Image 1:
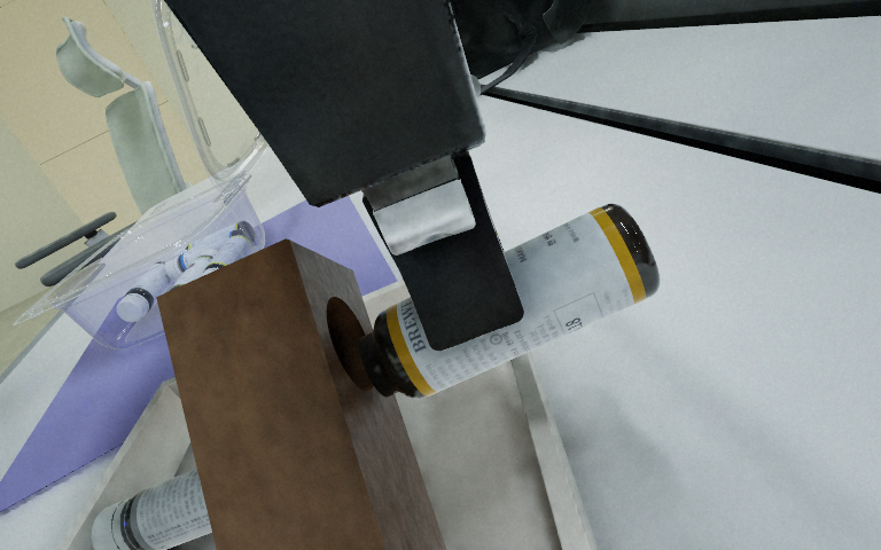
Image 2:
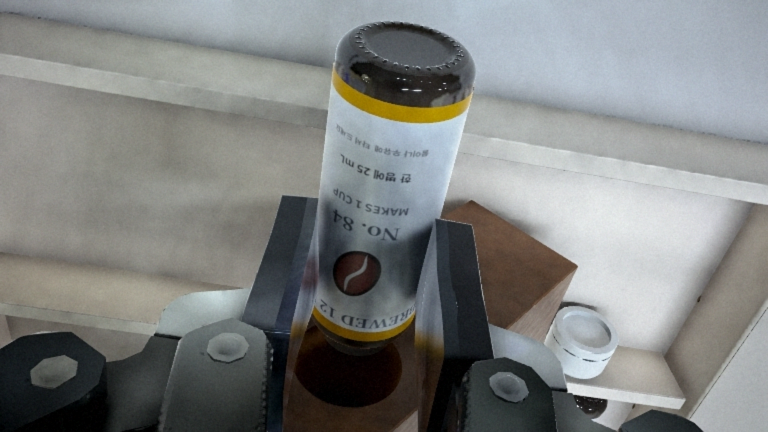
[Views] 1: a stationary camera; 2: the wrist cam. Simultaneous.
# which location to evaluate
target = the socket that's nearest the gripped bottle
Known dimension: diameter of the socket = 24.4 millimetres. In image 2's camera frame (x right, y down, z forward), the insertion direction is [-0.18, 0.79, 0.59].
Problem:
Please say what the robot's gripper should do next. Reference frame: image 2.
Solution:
Tilt the gripped bottle's back end 2° to the far side, pivoting on its leading end. Move the gripped bottle 7.9 mm to the near side. Then guide it straight in.
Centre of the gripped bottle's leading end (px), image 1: [375, 366]
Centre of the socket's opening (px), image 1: [352, 343]
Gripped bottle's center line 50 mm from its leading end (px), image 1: [563, 280]
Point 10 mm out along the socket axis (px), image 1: [389, 327]
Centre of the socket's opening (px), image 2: [347, 360]
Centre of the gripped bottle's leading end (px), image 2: [357, 327]
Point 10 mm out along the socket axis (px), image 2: [354, 329]
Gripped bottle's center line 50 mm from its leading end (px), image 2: [391, 143]
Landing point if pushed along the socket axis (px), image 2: [355, 335]
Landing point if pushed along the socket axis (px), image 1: [366, 370]
